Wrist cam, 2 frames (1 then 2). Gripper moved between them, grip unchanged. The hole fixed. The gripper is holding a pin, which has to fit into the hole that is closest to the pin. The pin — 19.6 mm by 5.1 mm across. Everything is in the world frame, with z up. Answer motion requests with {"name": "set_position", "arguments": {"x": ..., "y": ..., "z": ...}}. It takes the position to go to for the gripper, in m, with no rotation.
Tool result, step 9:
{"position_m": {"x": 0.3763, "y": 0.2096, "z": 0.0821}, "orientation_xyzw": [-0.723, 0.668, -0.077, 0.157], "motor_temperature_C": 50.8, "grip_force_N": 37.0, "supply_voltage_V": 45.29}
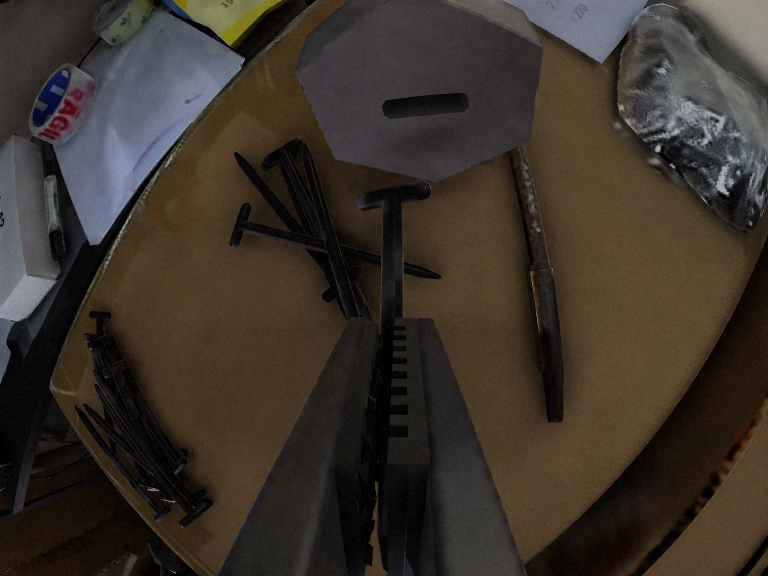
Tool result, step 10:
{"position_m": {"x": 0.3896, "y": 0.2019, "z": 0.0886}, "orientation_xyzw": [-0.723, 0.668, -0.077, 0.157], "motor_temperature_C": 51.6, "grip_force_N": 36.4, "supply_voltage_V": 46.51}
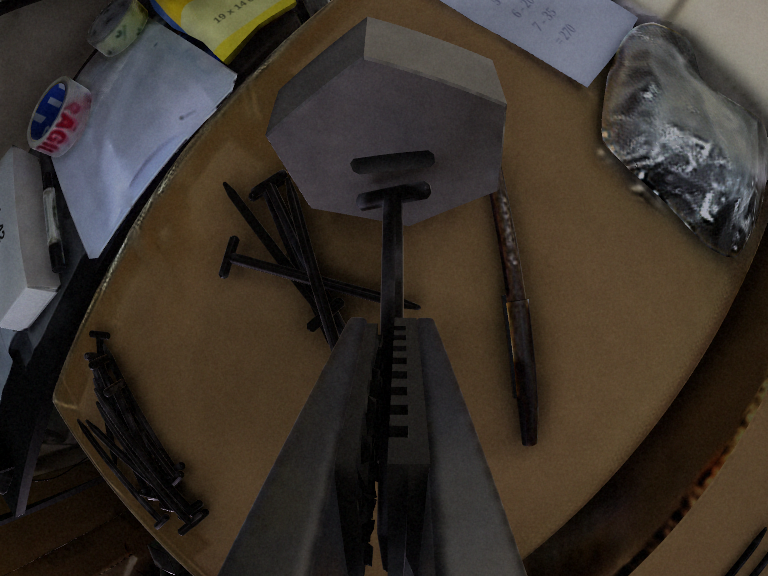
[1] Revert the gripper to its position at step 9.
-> {"name": "set_position", "arguments": {"x": 0.3763, "y": 0.2096, "z": 0.0821}}
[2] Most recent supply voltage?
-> 46.51 V
